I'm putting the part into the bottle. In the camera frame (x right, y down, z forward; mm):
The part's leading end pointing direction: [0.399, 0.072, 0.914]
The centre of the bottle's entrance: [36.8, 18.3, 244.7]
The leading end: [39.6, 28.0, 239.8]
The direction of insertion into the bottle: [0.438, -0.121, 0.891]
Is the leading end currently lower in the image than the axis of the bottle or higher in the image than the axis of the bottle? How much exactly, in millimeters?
Lower, 9.0 mm

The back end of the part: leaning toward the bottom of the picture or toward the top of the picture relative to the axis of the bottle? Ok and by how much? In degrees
Up, 11 deg

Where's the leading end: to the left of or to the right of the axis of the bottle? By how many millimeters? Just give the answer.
Right, 5.2 mm

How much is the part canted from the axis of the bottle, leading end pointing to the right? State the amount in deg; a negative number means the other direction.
-2
